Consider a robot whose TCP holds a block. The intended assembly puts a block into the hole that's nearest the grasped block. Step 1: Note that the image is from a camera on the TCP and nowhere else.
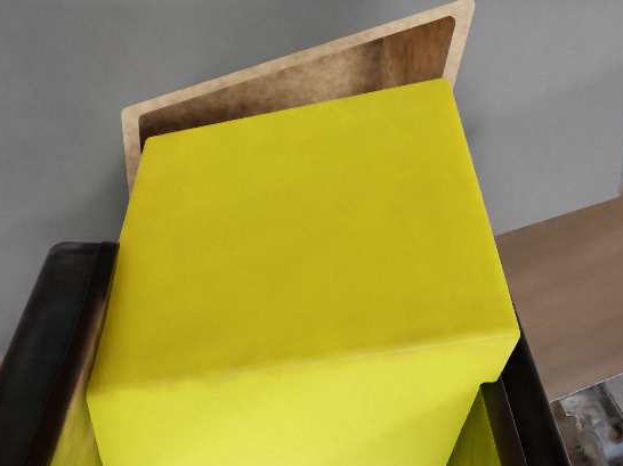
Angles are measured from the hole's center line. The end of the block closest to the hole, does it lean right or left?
It leans right.
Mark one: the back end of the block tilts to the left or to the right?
left
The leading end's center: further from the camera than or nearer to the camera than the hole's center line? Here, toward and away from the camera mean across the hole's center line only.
nearer
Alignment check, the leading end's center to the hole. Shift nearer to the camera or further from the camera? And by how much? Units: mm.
further, 2 mm
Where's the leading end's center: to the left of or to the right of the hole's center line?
left
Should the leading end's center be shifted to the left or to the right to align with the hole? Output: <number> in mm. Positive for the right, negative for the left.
2
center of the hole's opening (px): [287, 171]
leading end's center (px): [282, 194]
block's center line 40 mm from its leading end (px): [274, 450]
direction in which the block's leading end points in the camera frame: [0.00, -0.71, 0.70]
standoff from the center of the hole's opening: 7 mm
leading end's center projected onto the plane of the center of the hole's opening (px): [273, 164]
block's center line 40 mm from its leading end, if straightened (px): [358, 442]
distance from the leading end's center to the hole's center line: 2 mm
